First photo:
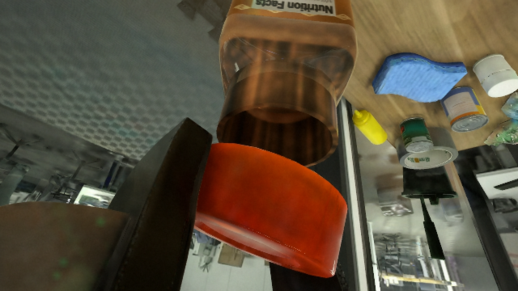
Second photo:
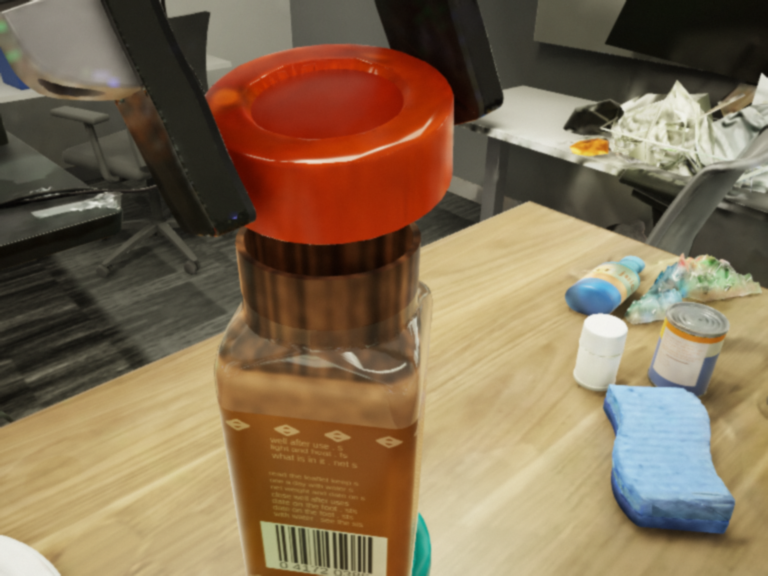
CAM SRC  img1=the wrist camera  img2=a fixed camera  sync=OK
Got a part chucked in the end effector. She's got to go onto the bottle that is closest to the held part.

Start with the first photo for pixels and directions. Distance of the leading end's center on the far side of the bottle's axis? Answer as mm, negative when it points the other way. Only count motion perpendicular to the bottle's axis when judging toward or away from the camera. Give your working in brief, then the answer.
The first photo: leading end at (264, 189), bottle at (274, 143)
The second photo: leading end at (333, 169), bottle at (328, 234)
Let g be the gap along the axis, d the offset away from the first photo's camera, and s the offset to the right in the first photo
s ≈ -1.7 mm
In the first photo it looks 13.3 mm out along the axis: 0.85 g + 0.52 d + 0.01 s = 13.3
In the second photo it looks 1.5 mm across the axis (right is positive): 0.98 d + 0.2 s = 1.5
Solving: g = 14.5 mm, d = 1.9 mm
=> 1.9
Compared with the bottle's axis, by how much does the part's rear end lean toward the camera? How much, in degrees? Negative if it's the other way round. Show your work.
Leading end at (264, 189)
10 mm back along its center line: (251, 224)
If it were straight, that would be at (260, 226)
The difference has a component of 0.1 px toward the camera
At about 0.75 px/mm, that's 0.1 / 0.75 = 0.1 mm
Its rear end leans asin(0.1 / 10) = 1° that way, so its leading end points away from the camera
=> 1
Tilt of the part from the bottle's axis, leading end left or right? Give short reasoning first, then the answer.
Leading end at (264, 189)
10 mm back along its center line: (251, 224)
If it were straight, that would be at (260, 226)
The difference has a component of 8.8 px left
At about 3.83 px/mm, that's 8.8 / 3.83 = 2.3 mm
Its rear end leans asin(2.3 / 10) = 13° that way, so its leading end points right
=> right
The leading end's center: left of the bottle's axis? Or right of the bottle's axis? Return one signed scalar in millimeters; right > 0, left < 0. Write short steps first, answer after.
Leading end at (264, 189), bottle at (274, 143)
Gap along the axis ≈ 14.6 mm
Pushed straight on, it lands at (269, 146)
Its miss has a component of 5.3 px left
Scale that way ≈ 3.18 px/mm
Offset = 5.3 / 3.18 = 1.7 mm
=> -1.7
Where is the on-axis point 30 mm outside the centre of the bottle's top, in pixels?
(264, 249)
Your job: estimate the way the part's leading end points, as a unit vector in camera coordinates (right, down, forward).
[0.34, -0.80, 0.50]
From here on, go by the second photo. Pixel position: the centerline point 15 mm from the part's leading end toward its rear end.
(325, 95)
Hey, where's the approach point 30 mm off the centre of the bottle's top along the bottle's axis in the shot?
(322, 83)
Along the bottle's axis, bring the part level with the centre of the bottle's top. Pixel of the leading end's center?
(335, 238)
